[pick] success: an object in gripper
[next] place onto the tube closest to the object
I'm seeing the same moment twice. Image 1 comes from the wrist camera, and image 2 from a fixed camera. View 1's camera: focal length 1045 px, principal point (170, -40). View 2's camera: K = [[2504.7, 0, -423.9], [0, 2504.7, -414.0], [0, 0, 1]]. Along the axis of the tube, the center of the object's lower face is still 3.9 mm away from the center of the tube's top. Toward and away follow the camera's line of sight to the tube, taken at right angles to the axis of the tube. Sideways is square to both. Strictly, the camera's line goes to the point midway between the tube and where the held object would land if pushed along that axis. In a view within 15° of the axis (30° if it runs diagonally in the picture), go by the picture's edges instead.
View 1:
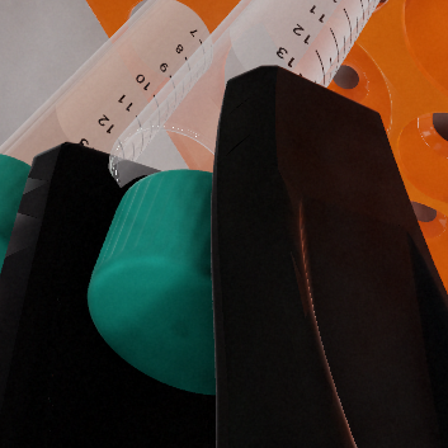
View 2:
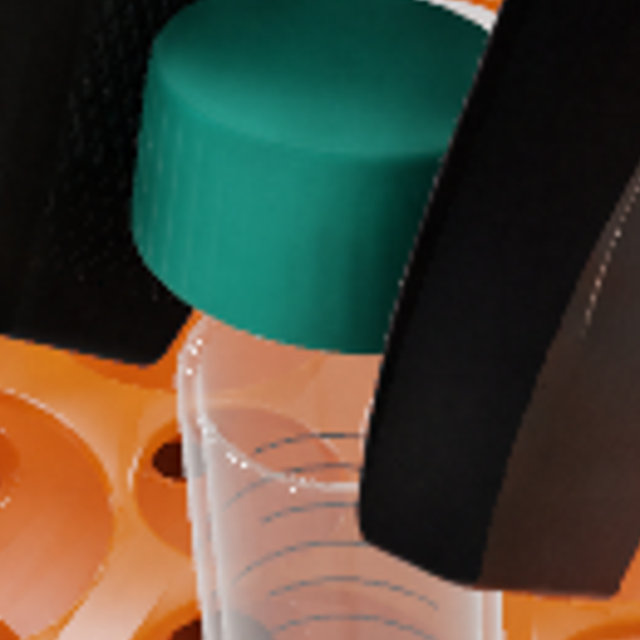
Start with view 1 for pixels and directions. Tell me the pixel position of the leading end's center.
(213, 244)

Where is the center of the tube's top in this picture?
(175, 187)

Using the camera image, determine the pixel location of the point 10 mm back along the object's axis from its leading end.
(183, 320)

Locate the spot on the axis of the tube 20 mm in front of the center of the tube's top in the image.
(86, 309)

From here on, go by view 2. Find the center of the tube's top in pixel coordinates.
(332, 380)

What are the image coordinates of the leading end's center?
(328, 240)

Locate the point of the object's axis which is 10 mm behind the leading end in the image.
(336, 81)

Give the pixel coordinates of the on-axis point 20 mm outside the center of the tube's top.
(313, 83)

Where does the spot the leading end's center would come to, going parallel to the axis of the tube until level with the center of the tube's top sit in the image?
(331, 293)

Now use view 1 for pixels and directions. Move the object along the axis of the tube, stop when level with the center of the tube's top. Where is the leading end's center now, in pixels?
(227, 221)

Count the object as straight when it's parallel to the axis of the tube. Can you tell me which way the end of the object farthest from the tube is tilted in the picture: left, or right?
Right

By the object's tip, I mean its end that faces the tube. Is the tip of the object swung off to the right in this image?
No.

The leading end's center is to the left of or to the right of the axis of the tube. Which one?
Right

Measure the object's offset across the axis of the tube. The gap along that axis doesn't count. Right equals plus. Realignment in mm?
-6.7 mm

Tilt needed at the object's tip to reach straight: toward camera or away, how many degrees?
Away, 5°

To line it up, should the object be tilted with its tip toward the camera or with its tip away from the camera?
Tilt it 5° with its tip away from the camera.
